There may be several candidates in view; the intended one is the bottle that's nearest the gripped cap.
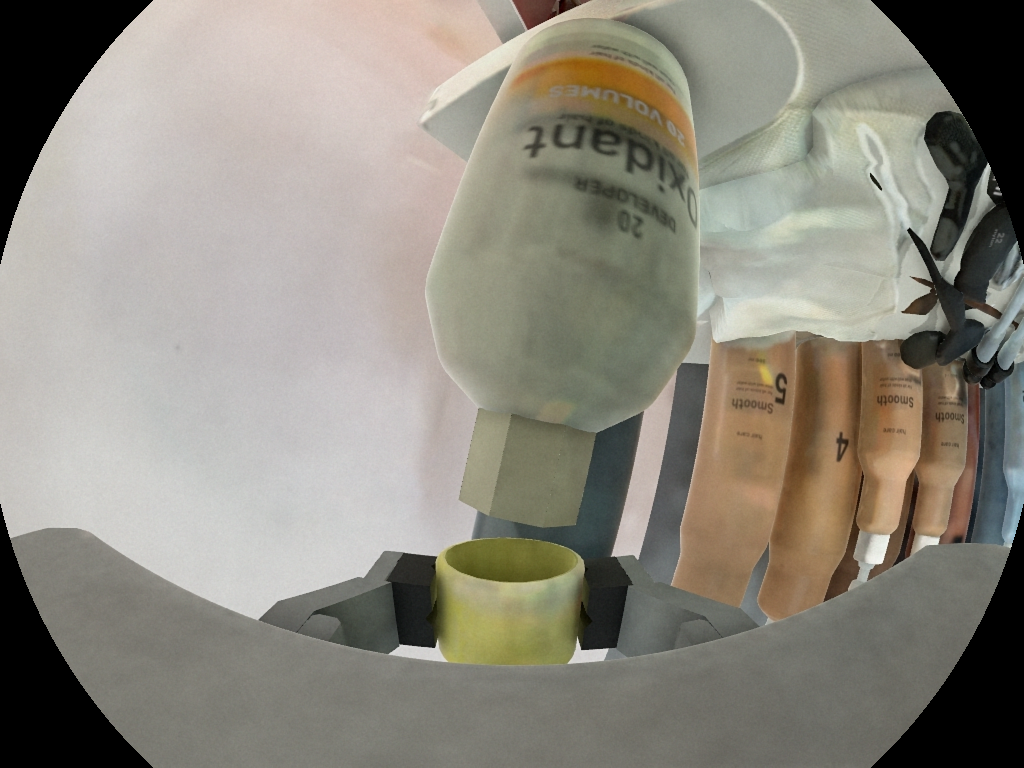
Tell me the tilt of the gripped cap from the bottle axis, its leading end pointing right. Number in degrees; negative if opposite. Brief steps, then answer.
Leading end at [510, 556]
20 mm back along its center line: [507, 629]
If it were straight, that would be at [492, 627]
The difference has a component of 15.1 px right
At about 4.14 px/mm, that's 15.1 / 4.14 = 3.6 mm
Its rear end leans asin(3.6 / 20) = 10° that way, so its leading end points left
Final answer: -10
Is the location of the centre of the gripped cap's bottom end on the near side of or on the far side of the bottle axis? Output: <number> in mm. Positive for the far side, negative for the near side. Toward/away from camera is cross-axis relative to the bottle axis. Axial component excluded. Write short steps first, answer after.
Leading end at [510, 556], bottle at [517, 508]
Gap along the axis ≈ 10.9 mm
Pushed straight on, it lands at [520, 512]
Its miss has a component of 3.3 px to the near side
Scale that way ≈ 0.92 px/mm
Offset = 3.3 / 0.92 = 3.6 mm
Final answer: -3.6
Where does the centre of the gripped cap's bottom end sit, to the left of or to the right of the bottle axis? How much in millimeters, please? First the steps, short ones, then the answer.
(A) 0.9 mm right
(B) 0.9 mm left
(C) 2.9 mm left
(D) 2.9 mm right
Leading end at [510, 556], bottle at [517, 508]
Gap along the axis ≈ 10.9 mm
Pushed straight on, it lands at [520, 512]
Its miss has a component of 3.9 px right
Scale that way ≈ 4.38 px/mm
Offset = 3.9 / 4.38 = 0.9 mm
Final answer: A
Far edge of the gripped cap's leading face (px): [514, 536]
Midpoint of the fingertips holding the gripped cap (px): [508, 580]
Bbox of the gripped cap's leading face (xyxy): [435, 536, 584, 586]
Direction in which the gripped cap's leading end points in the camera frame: [0.03, -0.99, 0.13]
